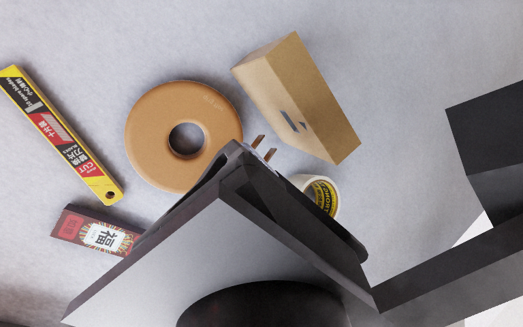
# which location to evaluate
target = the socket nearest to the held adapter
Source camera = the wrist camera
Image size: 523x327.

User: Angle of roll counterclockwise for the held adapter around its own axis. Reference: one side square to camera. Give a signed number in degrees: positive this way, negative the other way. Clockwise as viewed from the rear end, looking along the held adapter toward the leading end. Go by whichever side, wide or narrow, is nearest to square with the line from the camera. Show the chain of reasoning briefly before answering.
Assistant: Across its leading end, its midline runs from [261, 134] to [274, 149]
Square to the camera, that would run from [259, 135] to [277, 148]
So it's rolled about 28° clockwise
=> -28
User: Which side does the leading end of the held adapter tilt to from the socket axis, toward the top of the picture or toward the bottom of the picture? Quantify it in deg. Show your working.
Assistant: Leading end at [268, 141]
10 mm back along its center line: [259, 153]
If it were straight, that would be at [256, 151]
The difference has a component of 3.1 px toward the bottom of the picture
At about 1.54 px/mm, that's 3.1 / 1.54 = 2.0 mm
Its rear end leans asin(2.0 / 10) = 12° that way, so its leading end points toward the top of the picture
=> up, 12 degrees
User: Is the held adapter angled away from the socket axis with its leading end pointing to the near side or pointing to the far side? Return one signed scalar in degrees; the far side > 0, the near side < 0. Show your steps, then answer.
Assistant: If it were straight, the held adapter would be seen about 81° from end-on
It's seen about 67° from end-on
Its rear end leans 81 - 67 = 14° to the near side, so its leading end points to the far side
=> 14
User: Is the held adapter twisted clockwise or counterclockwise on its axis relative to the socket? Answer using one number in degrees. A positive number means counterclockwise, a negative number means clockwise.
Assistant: -4
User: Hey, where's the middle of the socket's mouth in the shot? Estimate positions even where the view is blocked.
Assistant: [289, 121]
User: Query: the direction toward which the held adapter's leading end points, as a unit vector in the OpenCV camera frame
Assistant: [0.56, -0.77, 0.32]
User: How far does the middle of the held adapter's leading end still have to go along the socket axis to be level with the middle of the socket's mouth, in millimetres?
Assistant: 19.7 mm
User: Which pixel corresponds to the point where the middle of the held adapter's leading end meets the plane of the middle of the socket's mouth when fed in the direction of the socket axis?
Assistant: [290, 122]
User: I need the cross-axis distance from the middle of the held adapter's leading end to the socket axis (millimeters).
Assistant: 0.6 mm
